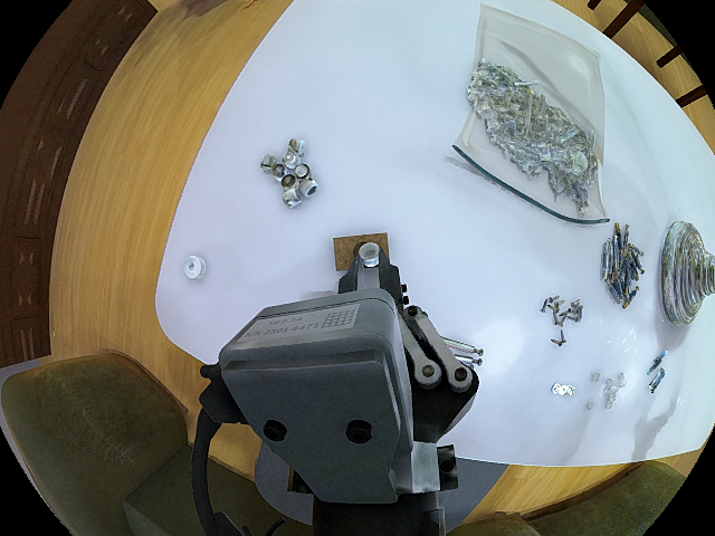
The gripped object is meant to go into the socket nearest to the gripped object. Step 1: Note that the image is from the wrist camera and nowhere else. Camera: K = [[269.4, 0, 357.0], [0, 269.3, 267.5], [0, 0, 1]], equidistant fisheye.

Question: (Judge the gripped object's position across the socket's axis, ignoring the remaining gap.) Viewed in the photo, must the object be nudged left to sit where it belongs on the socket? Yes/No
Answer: Yes
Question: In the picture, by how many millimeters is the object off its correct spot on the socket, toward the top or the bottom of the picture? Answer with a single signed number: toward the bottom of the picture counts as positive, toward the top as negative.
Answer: +6.4 mm
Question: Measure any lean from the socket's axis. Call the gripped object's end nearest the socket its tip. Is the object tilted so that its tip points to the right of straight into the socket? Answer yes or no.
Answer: yes
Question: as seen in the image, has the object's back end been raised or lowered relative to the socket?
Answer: it's been raised.
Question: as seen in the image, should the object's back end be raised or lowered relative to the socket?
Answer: it should be lowered.
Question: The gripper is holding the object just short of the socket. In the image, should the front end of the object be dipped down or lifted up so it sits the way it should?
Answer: up
